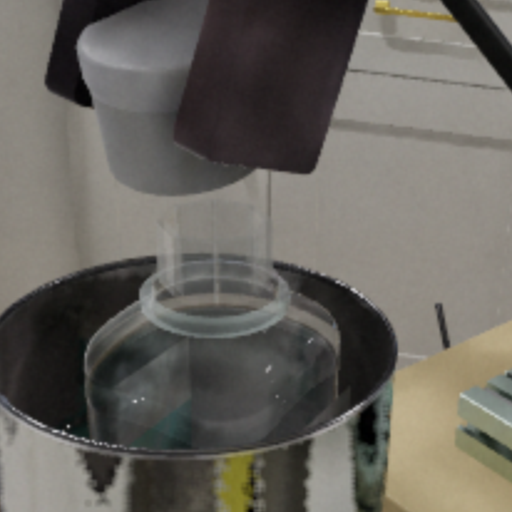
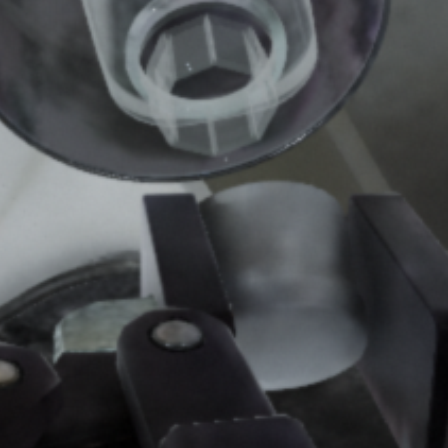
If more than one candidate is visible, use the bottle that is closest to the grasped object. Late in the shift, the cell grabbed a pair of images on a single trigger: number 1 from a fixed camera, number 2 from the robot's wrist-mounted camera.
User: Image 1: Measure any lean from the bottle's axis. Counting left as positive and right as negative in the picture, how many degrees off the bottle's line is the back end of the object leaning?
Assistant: 9°
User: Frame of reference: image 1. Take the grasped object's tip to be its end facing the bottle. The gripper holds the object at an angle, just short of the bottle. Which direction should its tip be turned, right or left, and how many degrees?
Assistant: Left, 9 degrees
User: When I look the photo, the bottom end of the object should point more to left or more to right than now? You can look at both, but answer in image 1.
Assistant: left
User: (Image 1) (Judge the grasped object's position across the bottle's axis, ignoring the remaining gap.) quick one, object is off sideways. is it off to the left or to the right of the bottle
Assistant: to the left
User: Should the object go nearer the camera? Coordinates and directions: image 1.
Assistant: No
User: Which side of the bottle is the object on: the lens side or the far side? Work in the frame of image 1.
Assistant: the lens side
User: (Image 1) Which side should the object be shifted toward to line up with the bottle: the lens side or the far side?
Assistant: the far side
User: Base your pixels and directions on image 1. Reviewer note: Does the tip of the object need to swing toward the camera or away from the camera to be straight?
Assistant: The tip needs to swing 10° toward the camera.
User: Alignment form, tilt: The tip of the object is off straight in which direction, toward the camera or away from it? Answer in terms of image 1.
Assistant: The tip is off straight by 10° away from the camera.
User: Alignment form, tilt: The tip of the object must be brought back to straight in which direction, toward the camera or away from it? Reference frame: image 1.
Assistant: The tip must be brought back 10° toward the camera.
